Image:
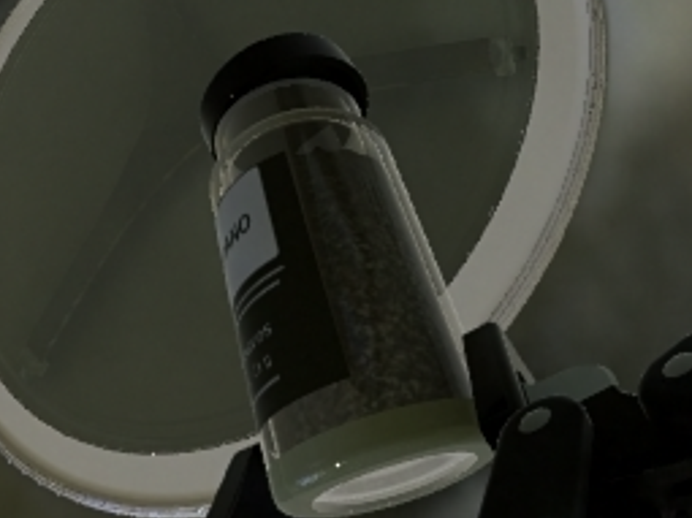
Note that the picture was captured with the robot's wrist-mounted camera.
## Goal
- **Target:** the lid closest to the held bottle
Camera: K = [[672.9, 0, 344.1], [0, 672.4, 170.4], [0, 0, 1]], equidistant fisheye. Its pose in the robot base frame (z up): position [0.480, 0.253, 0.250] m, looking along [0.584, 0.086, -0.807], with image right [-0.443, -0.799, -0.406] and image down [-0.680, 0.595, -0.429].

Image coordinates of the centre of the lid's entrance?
[293, 126]
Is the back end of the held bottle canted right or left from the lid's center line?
left
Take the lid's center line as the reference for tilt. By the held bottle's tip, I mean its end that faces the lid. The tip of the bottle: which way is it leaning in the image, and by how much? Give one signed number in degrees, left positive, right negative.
-11°
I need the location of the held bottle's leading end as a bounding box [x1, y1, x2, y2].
[215, 78, 360, 184]
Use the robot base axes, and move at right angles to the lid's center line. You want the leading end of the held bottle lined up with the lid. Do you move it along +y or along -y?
-y
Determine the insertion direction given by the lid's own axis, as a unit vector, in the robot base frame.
[1.00, 0.00, -0.02]
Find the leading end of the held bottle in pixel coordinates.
[288, 135]
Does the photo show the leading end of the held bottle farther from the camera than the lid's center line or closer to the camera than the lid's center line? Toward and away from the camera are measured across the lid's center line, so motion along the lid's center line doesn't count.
closer
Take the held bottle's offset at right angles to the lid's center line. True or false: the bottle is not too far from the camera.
True
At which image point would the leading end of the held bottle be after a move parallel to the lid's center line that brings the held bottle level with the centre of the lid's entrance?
[280, 121]
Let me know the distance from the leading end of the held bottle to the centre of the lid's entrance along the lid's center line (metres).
0.0057 m
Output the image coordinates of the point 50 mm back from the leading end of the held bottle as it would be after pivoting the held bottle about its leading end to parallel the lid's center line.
[381, 288]
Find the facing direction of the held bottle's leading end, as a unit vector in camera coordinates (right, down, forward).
[-0.26, -0.73, 0.63]
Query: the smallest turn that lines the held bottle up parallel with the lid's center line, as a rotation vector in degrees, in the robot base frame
[0, -4, 10]
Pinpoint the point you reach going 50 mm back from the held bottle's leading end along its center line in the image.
[339, 305]
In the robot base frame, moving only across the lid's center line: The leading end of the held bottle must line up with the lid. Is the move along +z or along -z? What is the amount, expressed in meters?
-z, 0.0047 m
